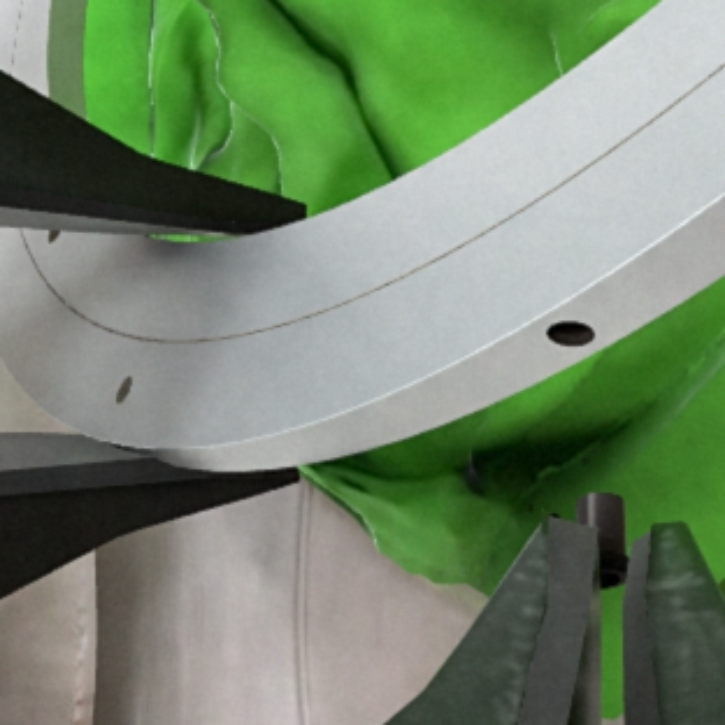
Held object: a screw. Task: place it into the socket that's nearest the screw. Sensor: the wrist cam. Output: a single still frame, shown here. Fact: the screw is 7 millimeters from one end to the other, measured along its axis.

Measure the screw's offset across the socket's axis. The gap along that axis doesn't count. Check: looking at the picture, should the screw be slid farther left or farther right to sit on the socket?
Farther left
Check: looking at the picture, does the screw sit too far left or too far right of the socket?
Too far right
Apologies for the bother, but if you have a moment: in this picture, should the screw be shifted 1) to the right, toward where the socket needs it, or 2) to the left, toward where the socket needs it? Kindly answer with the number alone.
2
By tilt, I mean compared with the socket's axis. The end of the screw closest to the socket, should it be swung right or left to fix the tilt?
It should be swung right.
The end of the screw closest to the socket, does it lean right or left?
It leans left.
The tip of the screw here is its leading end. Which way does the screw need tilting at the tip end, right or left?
Right
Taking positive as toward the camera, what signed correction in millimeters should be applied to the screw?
+1.4 mm
